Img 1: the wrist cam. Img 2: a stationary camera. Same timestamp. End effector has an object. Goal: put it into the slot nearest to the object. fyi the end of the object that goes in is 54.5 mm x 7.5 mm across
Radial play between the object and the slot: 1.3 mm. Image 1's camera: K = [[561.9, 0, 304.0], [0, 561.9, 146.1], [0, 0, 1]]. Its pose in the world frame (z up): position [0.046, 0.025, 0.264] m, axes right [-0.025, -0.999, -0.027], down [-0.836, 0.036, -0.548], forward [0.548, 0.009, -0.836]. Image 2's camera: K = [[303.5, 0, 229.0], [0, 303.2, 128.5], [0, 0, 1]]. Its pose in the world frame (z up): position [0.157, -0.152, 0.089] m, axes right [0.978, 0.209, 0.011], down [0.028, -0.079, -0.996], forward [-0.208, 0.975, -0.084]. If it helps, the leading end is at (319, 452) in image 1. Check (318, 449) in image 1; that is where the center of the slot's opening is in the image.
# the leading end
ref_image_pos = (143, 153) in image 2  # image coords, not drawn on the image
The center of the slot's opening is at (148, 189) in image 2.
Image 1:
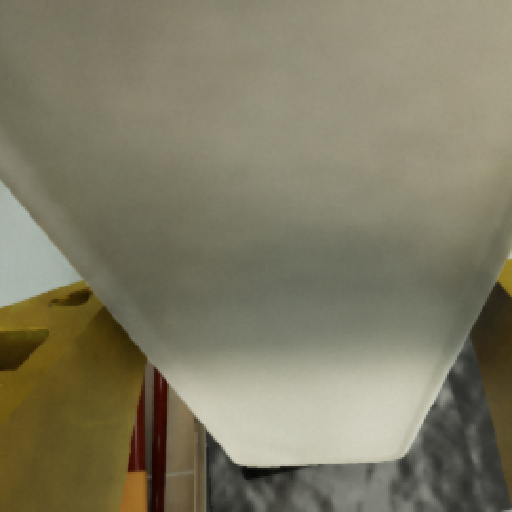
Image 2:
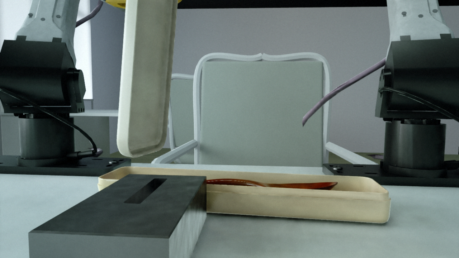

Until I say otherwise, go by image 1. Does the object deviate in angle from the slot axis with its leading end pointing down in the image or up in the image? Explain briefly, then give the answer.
Leading end at (319, 452)
50 mm back along its center line: (315, 415)
If it were straight, that would be at (319, 433)
The difference has a component of 18.8 px up in the image
At about 4.36 px/mm, that's 18.8 / 4.36 = 4.3 mm
Its rear end leans asin(4.3 / 50) = 5° that way, so its leading end points down in the image
So: Down
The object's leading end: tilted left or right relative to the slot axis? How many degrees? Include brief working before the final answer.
Leading end at (319, 452)
50 mm back along its center line: (315, 415)
If it were straight, that would be at (319, 433)
The difference has a component of 3.9 px left
At about 3.94 px/mm, that's 3.9 / 3.94 = 1.0 mm
Its rear end leans asin(1.0 / 50) = 1° that way, so its leading end points right
So: 1 degree right
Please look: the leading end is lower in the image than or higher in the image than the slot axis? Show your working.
Leading end at (319, 452), slot at (318, 449)
Gap along the axis ≈ 23.5 mm
Pushed straight in, it lands at (320, 458)
Its miss has a component of 8.6 px down in the image
Scale that way ≈ 3.13 px/mm
Offset = 8.6 / 3.13 = 2.7 mm
So: Lower
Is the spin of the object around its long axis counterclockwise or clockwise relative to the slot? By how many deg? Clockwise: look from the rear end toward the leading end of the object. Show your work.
Across its leading end, its midline runs from (255, 455) to (385, 449)
Matched to the slot, that would run from (255, 464) to (383, 439)
So it's rolled about 7° clockwise
So: 7 degrees clockwise
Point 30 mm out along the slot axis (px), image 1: (318, 440)
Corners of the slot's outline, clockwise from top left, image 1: (239, 449), (391, 420), (398, 450), (242, 480)
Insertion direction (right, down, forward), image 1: [0.03, 0.55, 0.84]
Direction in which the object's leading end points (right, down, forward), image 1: [0.05, 0.62, 0.79]
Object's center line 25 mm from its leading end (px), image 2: (146, 114)
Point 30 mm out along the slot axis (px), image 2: (147, 143)
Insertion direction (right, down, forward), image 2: [-0.01, 1.00, 0.08]
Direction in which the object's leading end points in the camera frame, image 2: [-0.10, 0.99, 0.08]
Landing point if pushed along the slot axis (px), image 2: (144, 189)
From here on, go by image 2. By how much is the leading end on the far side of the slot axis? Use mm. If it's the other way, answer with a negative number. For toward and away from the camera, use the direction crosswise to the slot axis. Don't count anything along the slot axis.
+0.9
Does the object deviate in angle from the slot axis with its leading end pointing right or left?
Left
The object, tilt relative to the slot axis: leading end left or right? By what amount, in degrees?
5 degrees left
